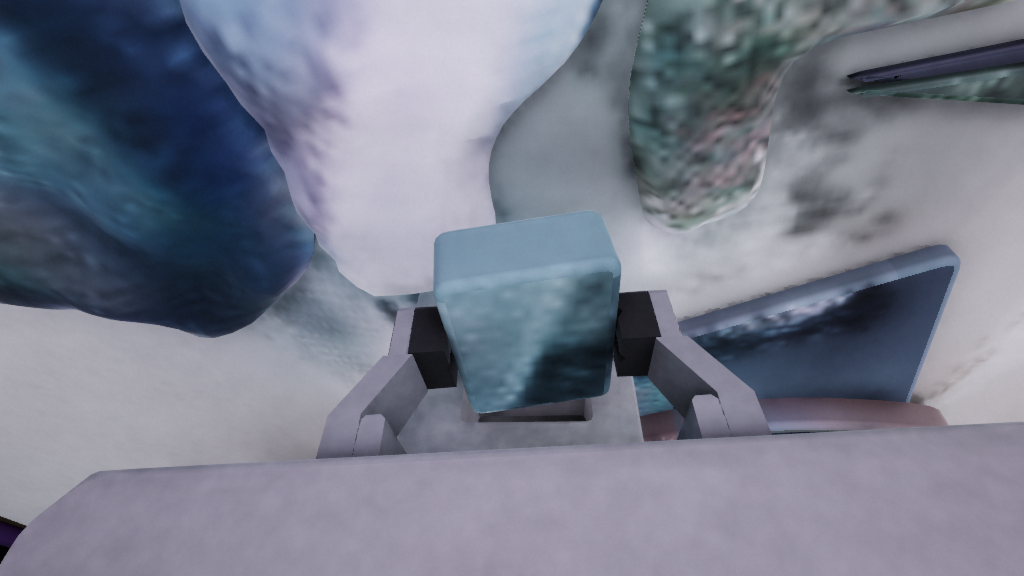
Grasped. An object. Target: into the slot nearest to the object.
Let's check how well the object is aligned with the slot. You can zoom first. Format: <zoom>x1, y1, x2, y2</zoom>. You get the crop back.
<zoom>370, 140, 680, 450</zoom>
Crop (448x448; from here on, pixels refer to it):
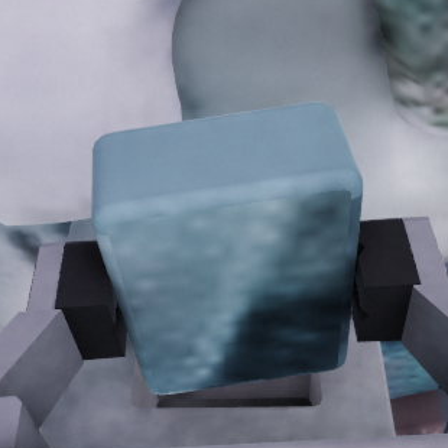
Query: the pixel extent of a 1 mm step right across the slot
3.9
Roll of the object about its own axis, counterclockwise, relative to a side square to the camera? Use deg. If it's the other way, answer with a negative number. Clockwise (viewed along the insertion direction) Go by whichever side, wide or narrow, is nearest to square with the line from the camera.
1
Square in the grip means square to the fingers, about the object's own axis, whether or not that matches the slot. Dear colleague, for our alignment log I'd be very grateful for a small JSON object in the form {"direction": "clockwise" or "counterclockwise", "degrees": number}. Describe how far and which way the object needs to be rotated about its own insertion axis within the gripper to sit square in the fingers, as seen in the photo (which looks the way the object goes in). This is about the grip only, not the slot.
{"direction": "clockwise", "degrees": 5}
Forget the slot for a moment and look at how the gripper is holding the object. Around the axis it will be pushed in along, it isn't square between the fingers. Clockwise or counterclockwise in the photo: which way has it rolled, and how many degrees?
counterclockwise, 5 degrees
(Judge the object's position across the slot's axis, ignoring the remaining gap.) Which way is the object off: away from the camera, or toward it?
toward
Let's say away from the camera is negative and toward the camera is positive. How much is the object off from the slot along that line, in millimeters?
+4.4 mm
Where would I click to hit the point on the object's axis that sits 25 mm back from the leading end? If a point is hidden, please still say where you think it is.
(233, 283)
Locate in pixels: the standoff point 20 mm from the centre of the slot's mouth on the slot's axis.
(219, 321)
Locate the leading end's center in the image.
(241, 346)
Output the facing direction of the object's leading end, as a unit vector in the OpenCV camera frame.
[0.11, 0.67, 0.73]
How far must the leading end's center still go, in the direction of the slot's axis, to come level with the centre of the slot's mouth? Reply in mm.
15.3 mm
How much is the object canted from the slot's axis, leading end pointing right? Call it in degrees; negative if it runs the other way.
1
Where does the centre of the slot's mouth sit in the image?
(225, 366)
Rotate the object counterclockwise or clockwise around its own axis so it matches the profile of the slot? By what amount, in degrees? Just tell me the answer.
8° clockwise
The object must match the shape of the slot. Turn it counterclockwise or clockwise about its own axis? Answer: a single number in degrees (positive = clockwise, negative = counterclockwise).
8
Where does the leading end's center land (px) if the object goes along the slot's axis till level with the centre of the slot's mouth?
(244, 380)
